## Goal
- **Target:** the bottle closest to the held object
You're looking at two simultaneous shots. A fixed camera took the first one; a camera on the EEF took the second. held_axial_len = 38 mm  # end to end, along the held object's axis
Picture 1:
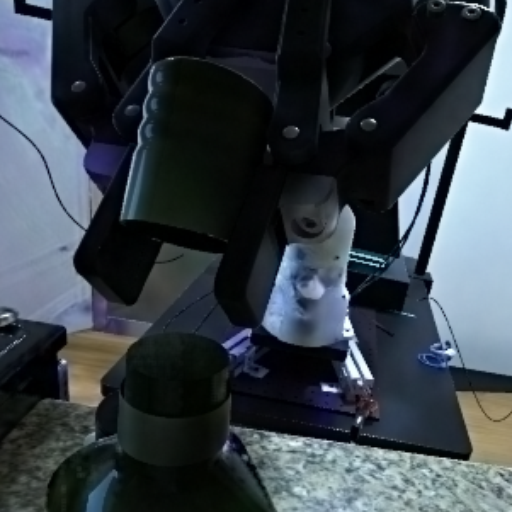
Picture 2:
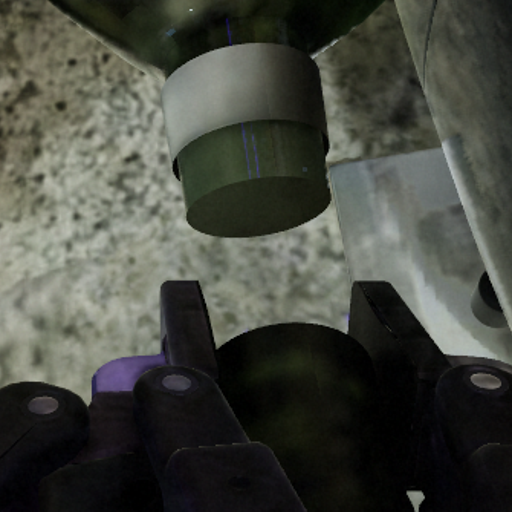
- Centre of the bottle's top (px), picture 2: [258, 209]
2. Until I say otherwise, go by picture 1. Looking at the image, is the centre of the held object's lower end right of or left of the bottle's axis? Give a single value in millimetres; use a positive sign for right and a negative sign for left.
0
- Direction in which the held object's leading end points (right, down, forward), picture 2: [0.00, -0.65, 0.76]
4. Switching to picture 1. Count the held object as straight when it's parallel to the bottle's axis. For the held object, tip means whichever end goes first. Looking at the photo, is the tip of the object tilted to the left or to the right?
To the left.
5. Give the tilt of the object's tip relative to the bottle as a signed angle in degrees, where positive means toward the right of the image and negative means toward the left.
-7°
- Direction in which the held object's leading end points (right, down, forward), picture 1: [-0.19, 0.98, -0.03]
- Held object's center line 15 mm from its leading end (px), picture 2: [298, 456]
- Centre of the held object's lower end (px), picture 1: [185, 239]
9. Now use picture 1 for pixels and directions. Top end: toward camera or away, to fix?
toward
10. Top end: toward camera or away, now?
away
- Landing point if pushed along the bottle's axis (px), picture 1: [178, 355]
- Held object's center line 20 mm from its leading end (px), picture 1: [201, 161]
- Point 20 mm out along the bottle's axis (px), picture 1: [183, 288]
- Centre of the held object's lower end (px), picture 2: [284, 383]
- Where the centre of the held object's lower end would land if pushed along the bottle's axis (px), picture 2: [257, 210]
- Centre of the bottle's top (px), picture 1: [179, 354]
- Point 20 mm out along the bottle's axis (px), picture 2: [274, 310]
